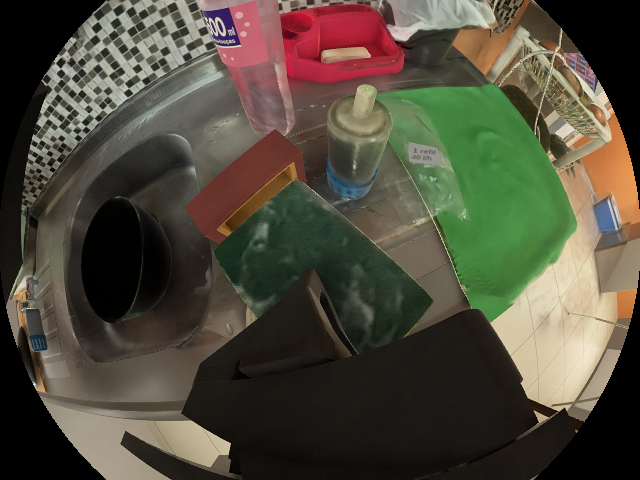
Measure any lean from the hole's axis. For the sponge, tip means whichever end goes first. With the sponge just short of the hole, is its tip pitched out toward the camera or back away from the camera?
Back away from the camera
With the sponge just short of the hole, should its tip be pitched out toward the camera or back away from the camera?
Out toward the camera
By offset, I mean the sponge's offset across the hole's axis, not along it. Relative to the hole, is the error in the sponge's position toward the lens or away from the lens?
Toward the lens
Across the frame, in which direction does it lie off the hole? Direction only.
left
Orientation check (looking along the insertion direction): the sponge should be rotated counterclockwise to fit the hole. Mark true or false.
True
